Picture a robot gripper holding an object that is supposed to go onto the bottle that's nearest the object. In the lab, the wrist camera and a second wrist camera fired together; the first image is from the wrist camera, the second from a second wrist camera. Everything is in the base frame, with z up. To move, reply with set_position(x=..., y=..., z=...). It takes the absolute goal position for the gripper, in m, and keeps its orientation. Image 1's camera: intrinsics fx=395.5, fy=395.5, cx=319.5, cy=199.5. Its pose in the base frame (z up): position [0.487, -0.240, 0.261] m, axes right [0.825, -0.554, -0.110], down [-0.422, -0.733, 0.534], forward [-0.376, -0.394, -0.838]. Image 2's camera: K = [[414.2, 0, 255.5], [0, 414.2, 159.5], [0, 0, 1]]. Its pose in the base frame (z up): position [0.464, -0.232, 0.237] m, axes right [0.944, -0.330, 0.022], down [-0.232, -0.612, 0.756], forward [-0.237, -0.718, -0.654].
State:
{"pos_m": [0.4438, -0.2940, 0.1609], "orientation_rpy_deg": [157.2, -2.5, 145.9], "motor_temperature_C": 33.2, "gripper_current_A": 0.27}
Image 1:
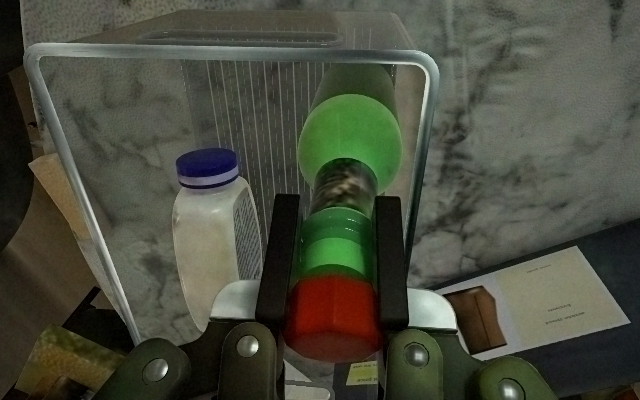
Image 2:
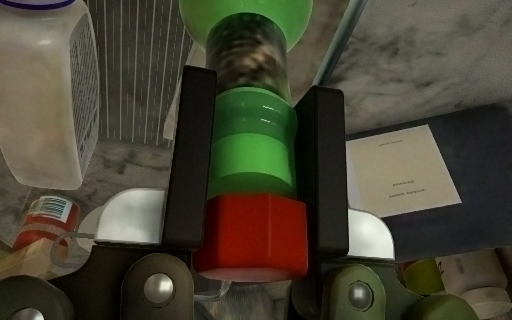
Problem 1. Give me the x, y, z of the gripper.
[0.4438, -0.2940, 0.1609]
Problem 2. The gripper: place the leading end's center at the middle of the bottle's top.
set_position(x=0.4423, y=-0.2962, z=0.1569)
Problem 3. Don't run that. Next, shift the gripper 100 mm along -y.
set_position(x=0.4438, y=-0.3940, z=0.1609)
